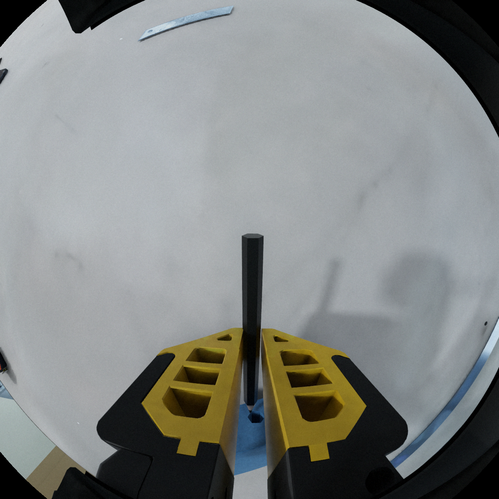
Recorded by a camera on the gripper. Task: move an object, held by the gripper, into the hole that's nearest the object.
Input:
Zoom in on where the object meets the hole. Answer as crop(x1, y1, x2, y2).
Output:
crop(190, 350, 290, 450)
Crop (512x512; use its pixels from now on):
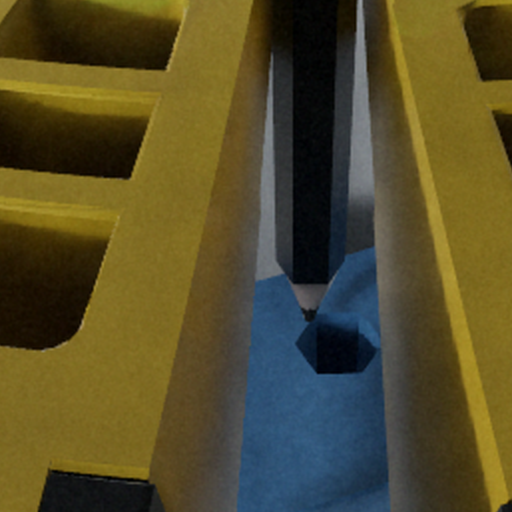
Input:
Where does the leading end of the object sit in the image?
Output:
(309, 318)
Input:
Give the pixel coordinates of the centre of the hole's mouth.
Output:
(339, 342)
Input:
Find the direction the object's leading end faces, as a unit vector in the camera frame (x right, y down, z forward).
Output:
[-0.01, 0.95, 0.30]
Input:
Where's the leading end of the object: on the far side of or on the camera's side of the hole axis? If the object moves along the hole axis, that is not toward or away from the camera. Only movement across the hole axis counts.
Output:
Far side
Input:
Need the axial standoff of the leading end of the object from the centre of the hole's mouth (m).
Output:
0.0023 m
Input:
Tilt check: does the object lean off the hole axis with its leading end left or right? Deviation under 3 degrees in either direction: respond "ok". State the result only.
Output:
ok
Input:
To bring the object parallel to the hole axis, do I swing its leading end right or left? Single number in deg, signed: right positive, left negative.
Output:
0.6
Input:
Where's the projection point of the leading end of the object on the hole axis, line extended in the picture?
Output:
(339, 333)
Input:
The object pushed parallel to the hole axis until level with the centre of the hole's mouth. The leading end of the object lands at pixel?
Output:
(309, 327)
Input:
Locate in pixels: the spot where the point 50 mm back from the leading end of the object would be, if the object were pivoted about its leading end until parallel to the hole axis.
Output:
(308, 32)
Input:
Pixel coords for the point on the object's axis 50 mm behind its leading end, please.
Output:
(313, 34)
